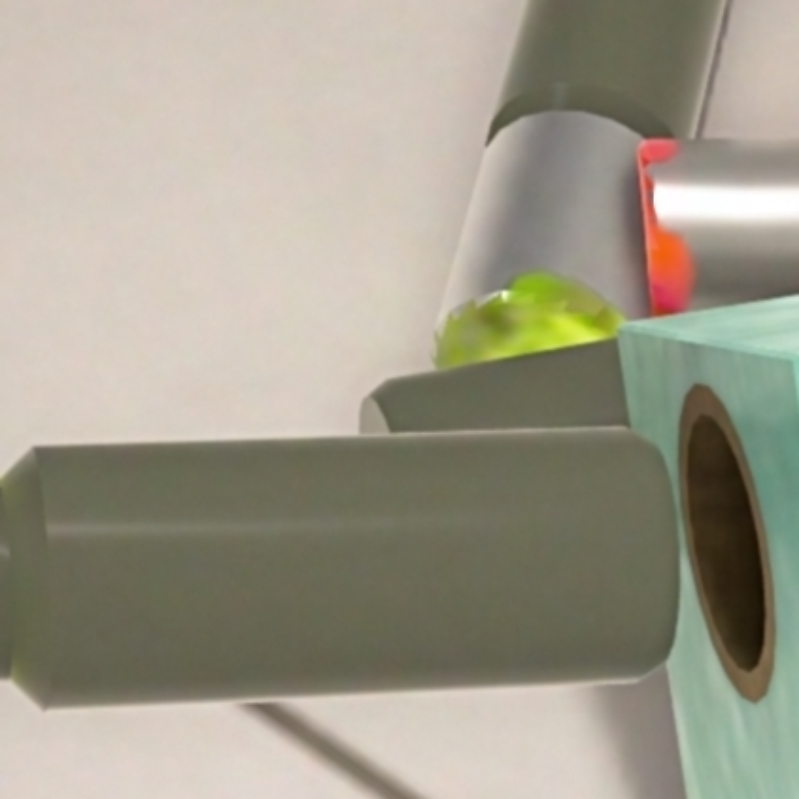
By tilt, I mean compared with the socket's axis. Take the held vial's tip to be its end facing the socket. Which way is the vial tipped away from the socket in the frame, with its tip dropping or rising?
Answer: dropping
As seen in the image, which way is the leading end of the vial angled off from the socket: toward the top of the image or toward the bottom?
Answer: bottom
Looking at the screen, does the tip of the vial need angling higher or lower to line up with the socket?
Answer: Higher
